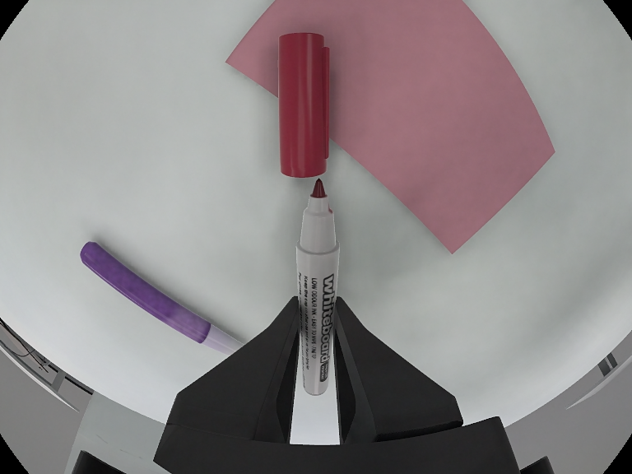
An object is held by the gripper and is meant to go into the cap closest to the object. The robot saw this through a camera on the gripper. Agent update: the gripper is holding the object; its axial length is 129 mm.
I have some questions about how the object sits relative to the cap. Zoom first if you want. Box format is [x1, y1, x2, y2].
[260, 140, 370, 250]
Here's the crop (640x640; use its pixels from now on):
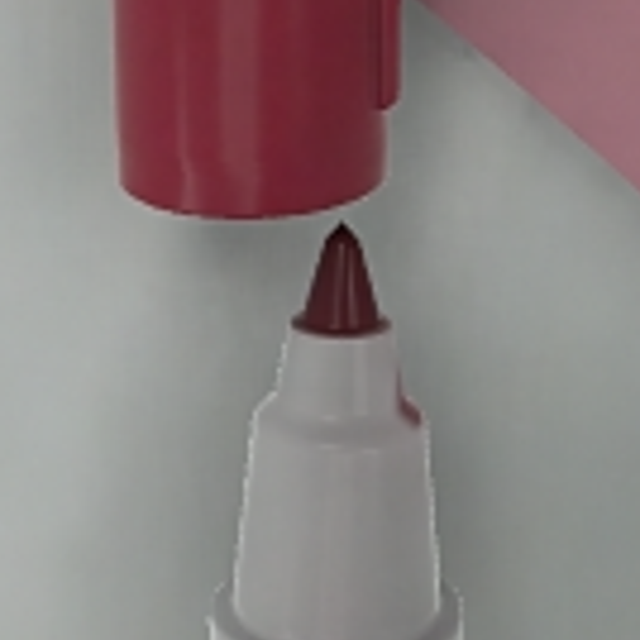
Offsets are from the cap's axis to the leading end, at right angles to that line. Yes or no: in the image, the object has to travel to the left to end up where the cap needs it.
Yes
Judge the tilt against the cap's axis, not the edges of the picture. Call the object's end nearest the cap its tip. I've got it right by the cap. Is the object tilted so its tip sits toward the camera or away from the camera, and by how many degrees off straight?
Tip away from the camera, 7°
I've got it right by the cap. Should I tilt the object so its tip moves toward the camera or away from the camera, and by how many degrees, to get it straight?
Tip toward the camera, 7°
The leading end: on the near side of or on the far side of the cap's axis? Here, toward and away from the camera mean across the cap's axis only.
near side
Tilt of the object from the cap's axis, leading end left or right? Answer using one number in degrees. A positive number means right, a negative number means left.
1
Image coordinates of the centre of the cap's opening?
[253, 174]
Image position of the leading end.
[342, 221]
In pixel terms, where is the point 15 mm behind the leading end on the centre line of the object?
[338, 459]
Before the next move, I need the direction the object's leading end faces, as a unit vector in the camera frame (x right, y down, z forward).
[0.01, -0.89, -0.46]
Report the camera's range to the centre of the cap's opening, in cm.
8.7 cm
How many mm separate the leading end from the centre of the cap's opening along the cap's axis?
2.5 mm
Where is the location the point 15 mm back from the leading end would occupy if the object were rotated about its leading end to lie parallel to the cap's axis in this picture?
[341, 447]
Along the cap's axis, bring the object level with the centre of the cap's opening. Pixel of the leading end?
[342, 180]
